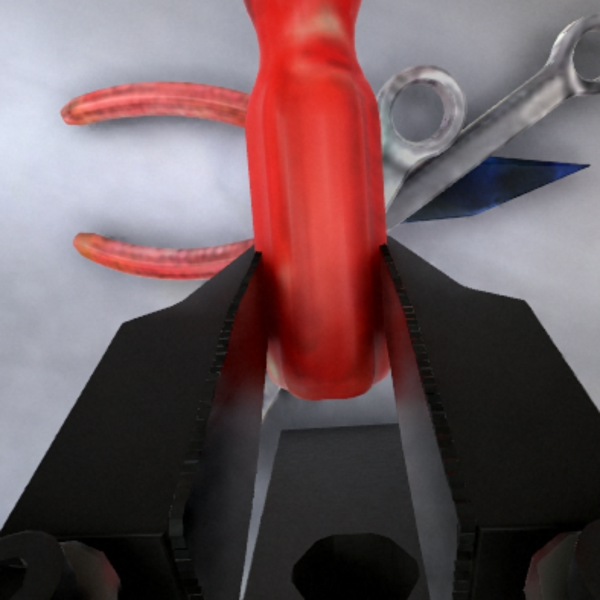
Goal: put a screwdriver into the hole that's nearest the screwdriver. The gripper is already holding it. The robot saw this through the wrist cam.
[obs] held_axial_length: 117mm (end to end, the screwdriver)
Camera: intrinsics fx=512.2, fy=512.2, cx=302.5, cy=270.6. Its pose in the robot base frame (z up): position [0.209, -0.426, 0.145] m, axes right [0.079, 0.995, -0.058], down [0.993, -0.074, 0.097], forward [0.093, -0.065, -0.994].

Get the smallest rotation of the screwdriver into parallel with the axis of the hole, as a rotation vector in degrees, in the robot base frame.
[0, 0, 1]

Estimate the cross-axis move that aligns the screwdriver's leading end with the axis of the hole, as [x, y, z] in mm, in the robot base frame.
[0.0, 1.8, -2.0]

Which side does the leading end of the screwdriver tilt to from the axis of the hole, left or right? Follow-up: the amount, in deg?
0.5° left

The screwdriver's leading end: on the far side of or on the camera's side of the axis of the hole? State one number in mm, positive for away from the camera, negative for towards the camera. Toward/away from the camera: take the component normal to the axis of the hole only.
-2.0

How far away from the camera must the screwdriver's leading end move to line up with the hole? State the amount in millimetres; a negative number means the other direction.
+2.0
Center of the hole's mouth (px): (354, 570)
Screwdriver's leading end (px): (330, 389)
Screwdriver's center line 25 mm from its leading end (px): (320, 237)
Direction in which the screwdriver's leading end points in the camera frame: [0.07, 0.99, 0.10]

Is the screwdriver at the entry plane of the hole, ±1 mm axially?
No
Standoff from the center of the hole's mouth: 33.4 mm
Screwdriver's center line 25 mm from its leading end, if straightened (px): (318, 237)
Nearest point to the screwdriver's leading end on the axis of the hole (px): (341, 384)
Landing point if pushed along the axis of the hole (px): (345, 579)
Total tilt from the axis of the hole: 0.6°
